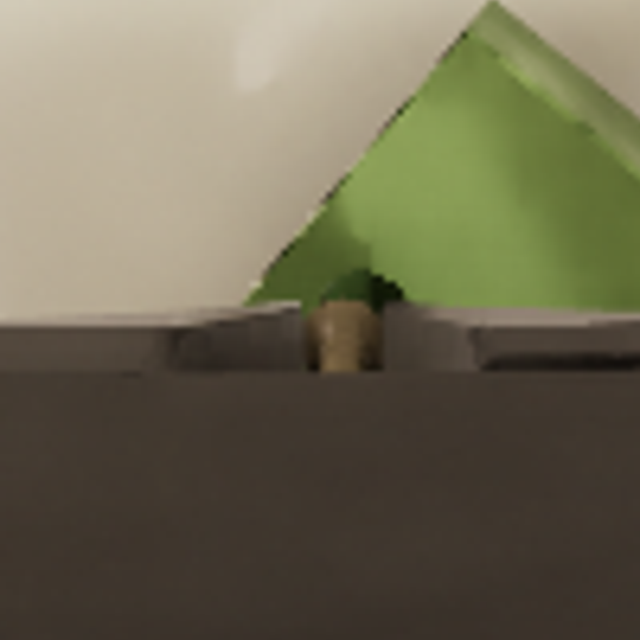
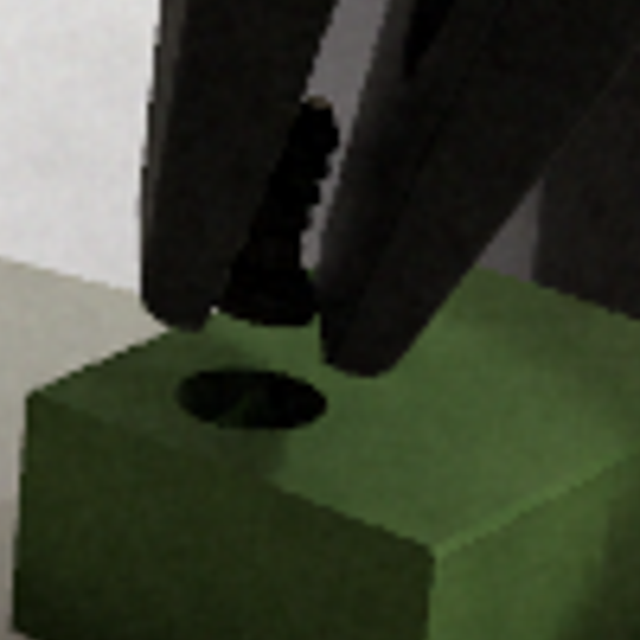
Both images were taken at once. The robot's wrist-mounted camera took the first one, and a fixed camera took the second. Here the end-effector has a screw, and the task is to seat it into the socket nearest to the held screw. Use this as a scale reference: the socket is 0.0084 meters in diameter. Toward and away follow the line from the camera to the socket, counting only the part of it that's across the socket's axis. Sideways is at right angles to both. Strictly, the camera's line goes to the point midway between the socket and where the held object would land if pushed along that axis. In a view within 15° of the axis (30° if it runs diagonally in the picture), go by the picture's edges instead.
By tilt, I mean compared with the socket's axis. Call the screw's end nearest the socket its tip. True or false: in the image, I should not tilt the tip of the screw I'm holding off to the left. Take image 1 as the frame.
True
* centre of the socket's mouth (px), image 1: [364, 317]
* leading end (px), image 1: [343, 340]
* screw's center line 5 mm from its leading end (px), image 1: [343, 367]
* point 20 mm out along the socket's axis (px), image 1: [310, 410]
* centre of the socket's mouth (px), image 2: [250, 398]
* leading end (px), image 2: [249, 296]
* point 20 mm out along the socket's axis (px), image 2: [282, 52]
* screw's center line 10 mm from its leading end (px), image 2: [307, 135]
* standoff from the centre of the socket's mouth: 6 mm
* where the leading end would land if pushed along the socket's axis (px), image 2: [240, 396]
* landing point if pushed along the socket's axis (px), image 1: [358, 314]
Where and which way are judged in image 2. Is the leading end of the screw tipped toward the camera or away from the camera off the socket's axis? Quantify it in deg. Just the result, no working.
away, 4°
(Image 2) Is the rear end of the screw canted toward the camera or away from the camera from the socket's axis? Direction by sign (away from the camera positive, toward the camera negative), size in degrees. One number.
-4
